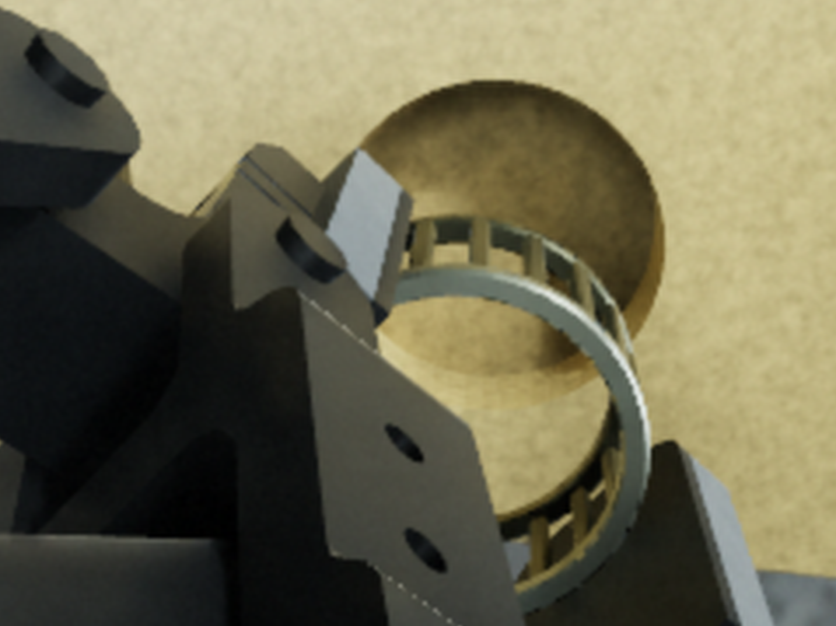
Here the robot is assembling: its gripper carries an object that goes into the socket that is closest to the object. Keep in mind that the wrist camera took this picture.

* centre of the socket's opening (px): (494, 250)
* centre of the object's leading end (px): (459, 382)
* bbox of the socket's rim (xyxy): [323, 79, 664, 409]
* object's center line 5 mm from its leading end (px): (458, 401)
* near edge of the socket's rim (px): (495, 79)
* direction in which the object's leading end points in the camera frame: [0.03, -0.36, 0.93]
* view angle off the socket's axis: 15 degrees
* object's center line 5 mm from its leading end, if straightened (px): (459, 400)
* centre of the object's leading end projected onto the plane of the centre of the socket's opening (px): (461, 329)

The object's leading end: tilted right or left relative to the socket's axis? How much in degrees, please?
right, 1 degree

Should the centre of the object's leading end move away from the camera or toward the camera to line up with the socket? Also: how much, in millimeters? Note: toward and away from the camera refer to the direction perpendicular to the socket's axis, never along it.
toward, 8.5 mm

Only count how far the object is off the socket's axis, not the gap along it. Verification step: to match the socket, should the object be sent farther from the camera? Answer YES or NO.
NO
